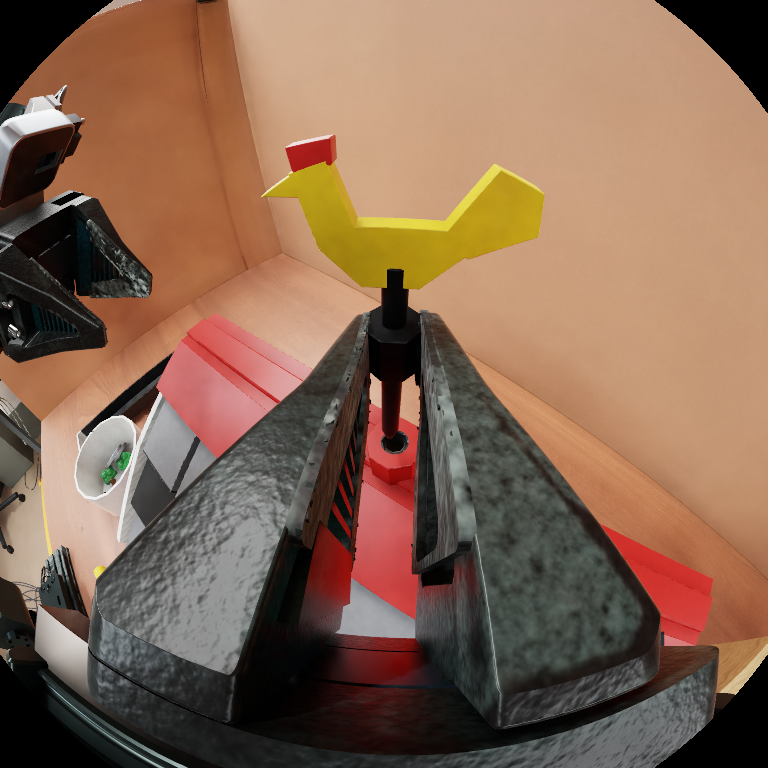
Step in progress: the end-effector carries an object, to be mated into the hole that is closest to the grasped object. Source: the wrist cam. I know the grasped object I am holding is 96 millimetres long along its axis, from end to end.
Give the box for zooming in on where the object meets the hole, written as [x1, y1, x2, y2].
[340, 380, 450, 490]
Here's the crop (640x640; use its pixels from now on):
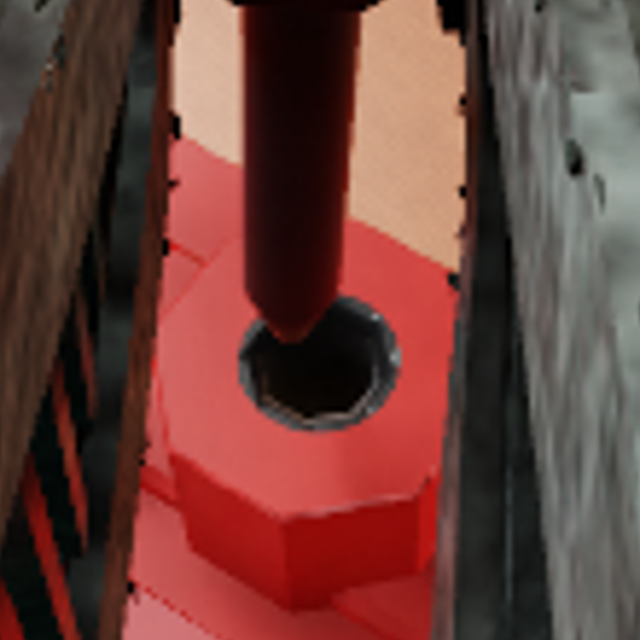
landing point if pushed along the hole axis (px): [294, 385]

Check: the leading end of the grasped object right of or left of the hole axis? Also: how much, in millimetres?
left, 1.7 mm

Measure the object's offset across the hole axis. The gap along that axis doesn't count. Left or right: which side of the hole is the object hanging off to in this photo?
left
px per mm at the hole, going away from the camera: 13.0
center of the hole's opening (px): [318, 360]

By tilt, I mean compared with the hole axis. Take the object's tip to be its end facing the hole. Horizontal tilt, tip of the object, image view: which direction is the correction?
Right

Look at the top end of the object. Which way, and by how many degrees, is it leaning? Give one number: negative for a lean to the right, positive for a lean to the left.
-4°

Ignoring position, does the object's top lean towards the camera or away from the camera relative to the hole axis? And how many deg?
towards, 1°

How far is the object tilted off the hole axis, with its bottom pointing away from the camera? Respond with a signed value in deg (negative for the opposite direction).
1
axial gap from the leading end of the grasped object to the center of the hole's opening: 8.0 mm
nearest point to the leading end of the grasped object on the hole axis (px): [314, 300]
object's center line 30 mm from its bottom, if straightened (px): [262, 25]
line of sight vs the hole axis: 29°
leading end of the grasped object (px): [289, 326]
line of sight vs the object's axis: 29°
